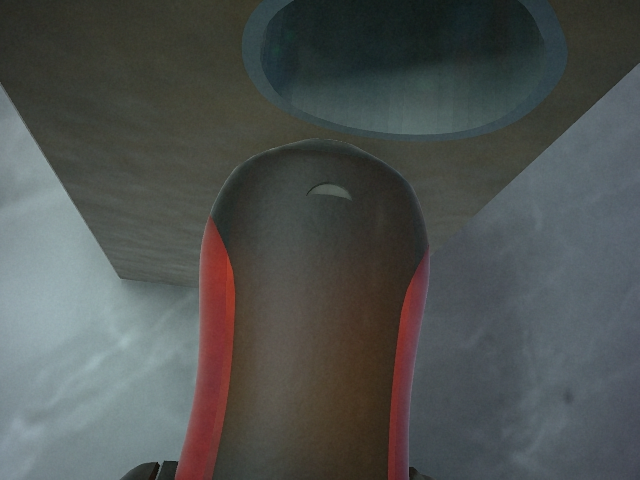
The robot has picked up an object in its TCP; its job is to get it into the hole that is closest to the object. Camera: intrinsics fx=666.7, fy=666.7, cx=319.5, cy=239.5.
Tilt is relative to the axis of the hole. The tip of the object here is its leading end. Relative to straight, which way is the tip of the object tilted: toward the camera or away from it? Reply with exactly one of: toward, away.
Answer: toward
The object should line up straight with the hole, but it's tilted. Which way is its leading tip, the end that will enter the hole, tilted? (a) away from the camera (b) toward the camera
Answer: b
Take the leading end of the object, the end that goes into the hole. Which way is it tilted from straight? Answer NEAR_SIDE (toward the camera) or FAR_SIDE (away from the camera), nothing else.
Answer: NEAR_SIDE
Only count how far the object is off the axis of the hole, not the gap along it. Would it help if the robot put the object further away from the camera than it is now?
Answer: No
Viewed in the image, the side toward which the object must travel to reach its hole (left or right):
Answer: Right
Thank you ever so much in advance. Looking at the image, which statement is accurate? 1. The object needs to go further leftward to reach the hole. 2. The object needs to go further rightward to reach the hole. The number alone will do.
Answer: 2
